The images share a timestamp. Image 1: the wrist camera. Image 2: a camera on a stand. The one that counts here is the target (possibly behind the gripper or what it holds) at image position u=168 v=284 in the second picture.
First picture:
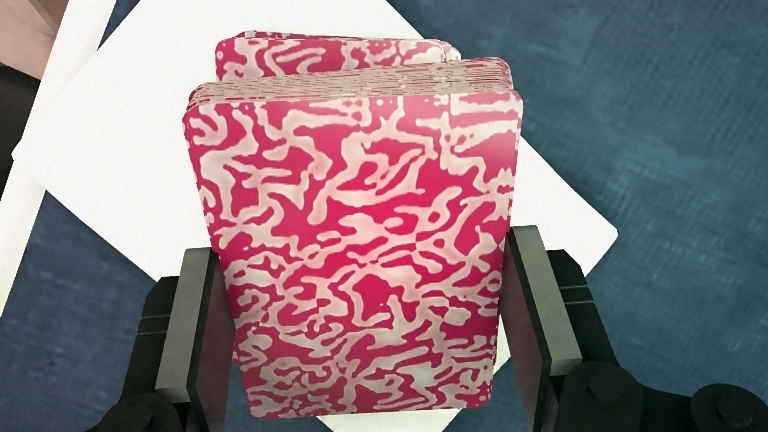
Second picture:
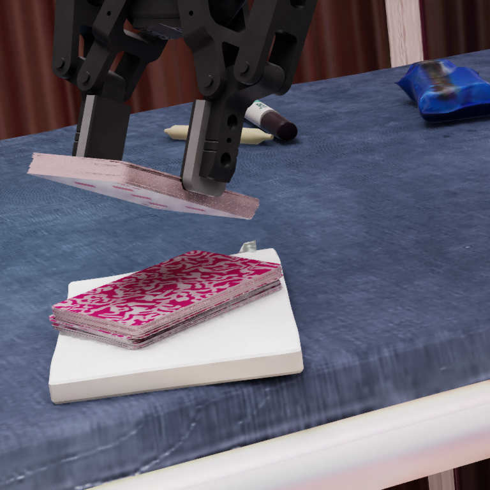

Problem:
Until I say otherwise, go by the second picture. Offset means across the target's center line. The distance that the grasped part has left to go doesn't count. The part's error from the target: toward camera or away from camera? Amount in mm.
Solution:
Away from camera, 6.0 mm.
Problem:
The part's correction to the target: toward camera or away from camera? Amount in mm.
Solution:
Toward camera, 6.0 mm.
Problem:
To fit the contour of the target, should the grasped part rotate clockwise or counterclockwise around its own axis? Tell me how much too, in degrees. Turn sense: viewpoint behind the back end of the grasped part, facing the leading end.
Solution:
6° clockwise
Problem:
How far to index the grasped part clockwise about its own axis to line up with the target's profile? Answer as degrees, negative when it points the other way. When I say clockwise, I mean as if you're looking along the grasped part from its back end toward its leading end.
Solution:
6
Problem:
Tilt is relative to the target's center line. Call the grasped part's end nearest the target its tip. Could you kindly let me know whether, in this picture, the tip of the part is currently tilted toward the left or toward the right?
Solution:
The tip is tilted toward the left.
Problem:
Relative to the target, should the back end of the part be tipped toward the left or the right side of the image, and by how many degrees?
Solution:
Toward the left side, 18 degrees
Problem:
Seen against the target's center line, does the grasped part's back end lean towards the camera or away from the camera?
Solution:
Away
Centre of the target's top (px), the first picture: (330, 210)
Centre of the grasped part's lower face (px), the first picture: (367, 249)
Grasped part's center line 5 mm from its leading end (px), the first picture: (367, 265)
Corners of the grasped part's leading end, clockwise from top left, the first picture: (186, 80), (511, 54), (495, 370), (264, 388)
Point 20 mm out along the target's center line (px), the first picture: (328, 230)
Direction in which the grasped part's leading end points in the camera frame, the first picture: [-0.05, -0.63, 0.77]
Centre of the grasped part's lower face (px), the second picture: (142, 198)
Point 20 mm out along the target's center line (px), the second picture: (162, 240)
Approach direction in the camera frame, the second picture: [0.11, 0.96, 0.27]
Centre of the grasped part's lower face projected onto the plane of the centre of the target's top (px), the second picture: (153, 282)
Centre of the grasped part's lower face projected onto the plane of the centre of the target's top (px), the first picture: (363, 207)
